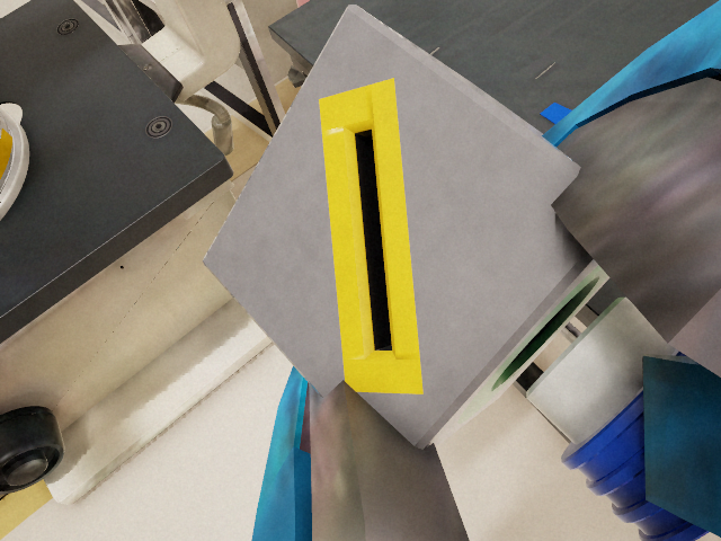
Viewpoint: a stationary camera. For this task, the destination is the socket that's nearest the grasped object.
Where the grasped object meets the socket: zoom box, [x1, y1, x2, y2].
[420, 230, 650, 460]
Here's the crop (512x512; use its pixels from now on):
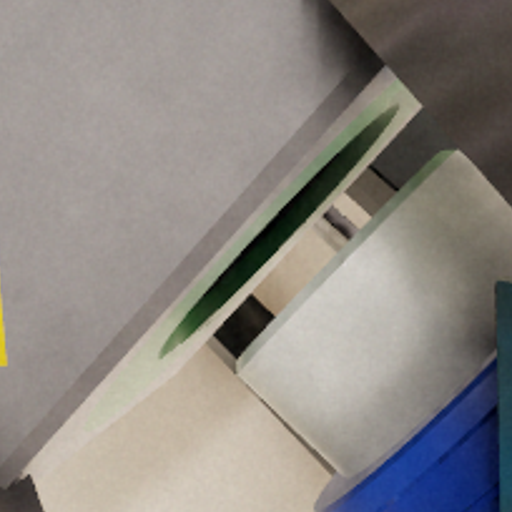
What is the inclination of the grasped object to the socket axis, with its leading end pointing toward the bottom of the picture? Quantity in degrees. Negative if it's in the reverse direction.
0
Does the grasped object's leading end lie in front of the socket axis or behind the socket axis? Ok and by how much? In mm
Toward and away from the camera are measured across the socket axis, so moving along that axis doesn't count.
Can't tell exactly from this view: probably between 8.0 mm in front and 10.0 mm behind. I'd look again from closer, or from another side.
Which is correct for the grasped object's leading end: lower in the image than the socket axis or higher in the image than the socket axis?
higher
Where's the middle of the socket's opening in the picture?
[276, 232]
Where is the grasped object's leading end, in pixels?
[338, 257]
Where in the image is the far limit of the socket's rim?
[284, 237]
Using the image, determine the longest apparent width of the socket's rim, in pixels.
334 px
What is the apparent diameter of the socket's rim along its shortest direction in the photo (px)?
22 px
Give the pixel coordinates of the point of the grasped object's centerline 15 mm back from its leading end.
[458, 363]
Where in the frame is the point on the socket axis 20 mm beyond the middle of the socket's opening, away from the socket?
[434, 371]
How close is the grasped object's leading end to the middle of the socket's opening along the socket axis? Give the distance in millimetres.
6.1 mm
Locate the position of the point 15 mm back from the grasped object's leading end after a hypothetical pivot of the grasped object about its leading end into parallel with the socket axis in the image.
[459, 362]
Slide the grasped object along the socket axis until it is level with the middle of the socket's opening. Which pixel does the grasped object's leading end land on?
[291, 217]
